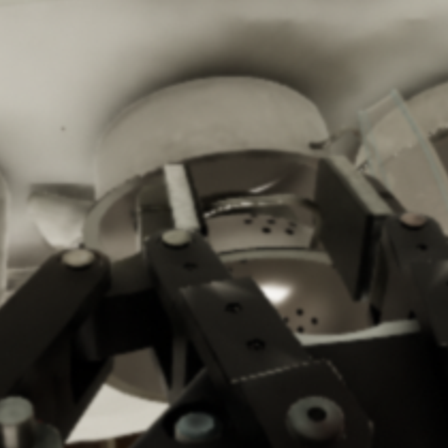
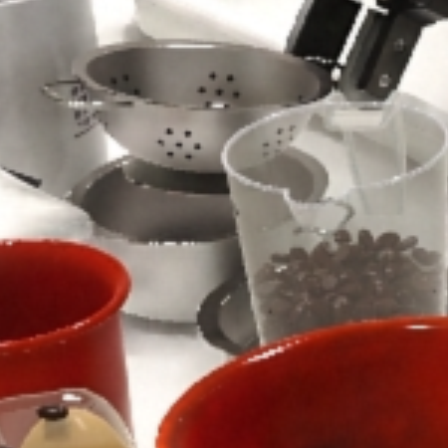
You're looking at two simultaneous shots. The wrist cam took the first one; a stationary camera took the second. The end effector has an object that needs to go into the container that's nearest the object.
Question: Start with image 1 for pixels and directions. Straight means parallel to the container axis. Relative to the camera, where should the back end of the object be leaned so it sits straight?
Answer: Away from the camera
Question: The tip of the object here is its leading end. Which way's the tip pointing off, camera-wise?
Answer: Away from the camera.
